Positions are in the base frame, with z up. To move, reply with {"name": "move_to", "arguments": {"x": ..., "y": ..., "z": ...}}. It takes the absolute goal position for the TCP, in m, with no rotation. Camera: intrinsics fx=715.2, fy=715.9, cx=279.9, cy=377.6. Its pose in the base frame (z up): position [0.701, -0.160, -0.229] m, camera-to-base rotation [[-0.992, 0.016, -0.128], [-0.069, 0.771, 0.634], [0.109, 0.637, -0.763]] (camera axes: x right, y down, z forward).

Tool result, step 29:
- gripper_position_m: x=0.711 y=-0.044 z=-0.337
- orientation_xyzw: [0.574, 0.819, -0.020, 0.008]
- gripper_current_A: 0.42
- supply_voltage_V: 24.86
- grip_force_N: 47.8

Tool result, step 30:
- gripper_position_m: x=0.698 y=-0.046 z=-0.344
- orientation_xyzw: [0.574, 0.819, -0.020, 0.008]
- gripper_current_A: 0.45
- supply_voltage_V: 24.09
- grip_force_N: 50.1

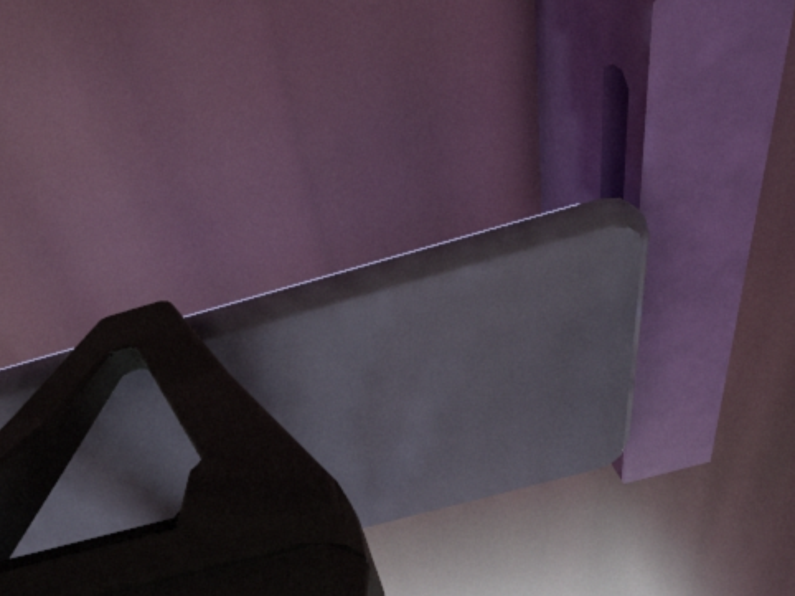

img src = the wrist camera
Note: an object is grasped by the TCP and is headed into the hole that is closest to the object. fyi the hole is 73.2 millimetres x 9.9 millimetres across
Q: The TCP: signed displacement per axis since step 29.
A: x=-0.013 y=-0.002 z=-0.007

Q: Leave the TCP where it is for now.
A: {"name": "move_to", "arguments": {"x": 0.698, "y": -0.046, "z": -0.344}}

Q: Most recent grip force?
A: 50.1 N
